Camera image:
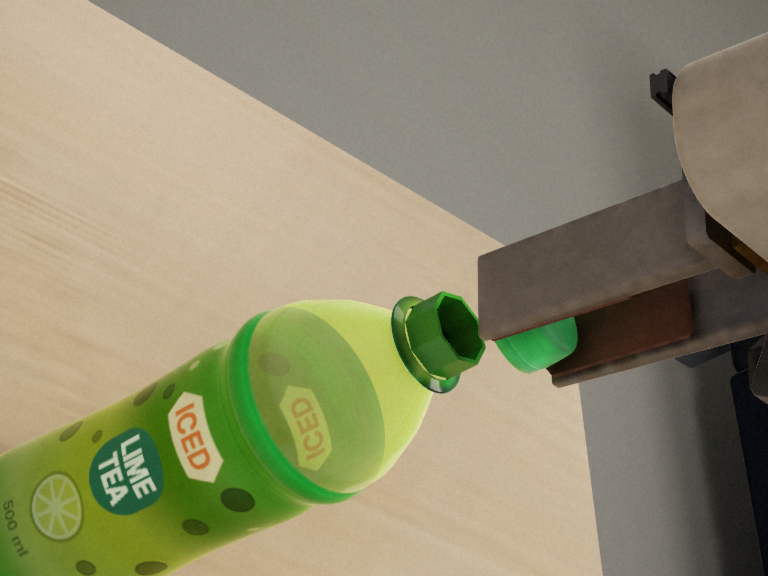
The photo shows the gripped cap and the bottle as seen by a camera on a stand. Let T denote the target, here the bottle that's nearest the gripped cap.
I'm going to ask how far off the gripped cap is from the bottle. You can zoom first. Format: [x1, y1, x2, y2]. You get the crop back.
[400, 280, 600, 480]
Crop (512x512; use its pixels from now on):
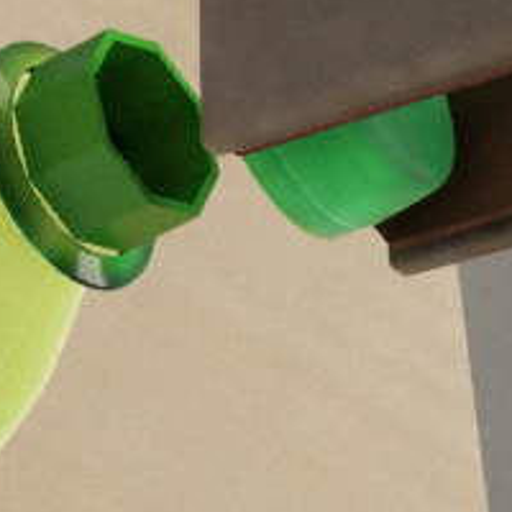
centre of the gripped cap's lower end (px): [281, 127]
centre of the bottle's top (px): [153, 121]
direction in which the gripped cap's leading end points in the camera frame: [-0.80, 0.43, 0.42]
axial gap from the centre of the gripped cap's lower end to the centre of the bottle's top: 18.0 mm
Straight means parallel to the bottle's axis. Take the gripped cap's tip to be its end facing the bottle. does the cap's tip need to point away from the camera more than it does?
yes
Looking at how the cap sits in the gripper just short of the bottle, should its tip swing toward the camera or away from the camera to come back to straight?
Its tip should swing 7° away from the camera.
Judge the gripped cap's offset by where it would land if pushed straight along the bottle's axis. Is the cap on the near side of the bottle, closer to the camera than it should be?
Yes
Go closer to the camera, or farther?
Farther.
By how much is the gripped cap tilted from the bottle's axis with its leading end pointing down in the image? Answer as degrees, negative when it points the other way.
+1
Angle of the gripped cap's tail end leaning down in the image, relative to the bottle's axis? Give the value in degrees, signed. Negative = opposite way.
-1
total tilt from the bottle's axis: 7°
